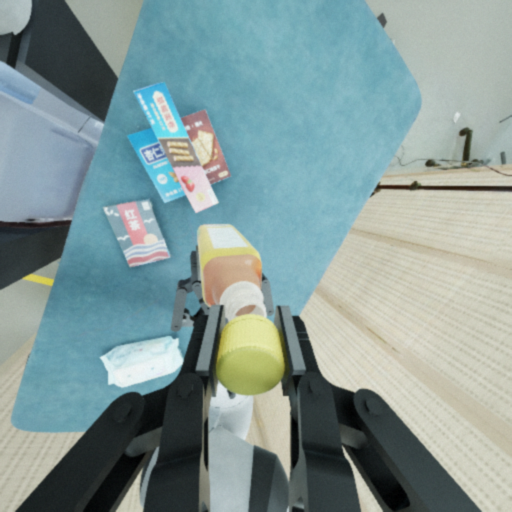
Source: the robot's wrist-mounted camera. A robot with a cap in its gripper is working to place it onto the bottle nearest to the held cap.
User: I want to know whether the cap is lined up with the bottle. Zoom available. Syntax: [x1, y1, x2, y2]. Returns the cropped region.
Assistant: [170, 260, 310, 400]
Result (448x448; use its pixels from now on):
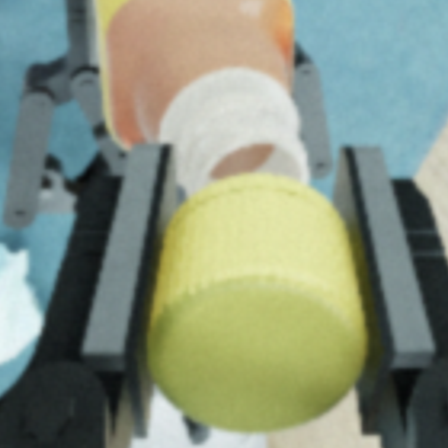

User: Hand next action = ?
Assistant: Swing the cap's back end 14° right and 5° away from the camera, pivoting on its leading end. Move the cap 3.6 mm right and 8.1 mm away from the camera. Then guide it straight on.
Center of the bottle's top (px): [253, 188]
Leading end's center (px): [256, 247]
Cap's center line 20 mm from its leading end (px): [257, 354]
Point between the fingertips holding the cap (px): [256, 207]
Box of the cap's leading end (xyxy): [163, 170, 347, 317]
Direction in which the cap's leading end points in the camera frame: [-0.04, -0.33, 0.94]
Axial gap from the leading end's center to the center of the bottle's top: 23.3 mm
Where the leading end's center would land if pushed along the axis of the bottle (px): [225, 166]
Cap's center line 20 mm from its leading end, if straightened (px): [294, 349]
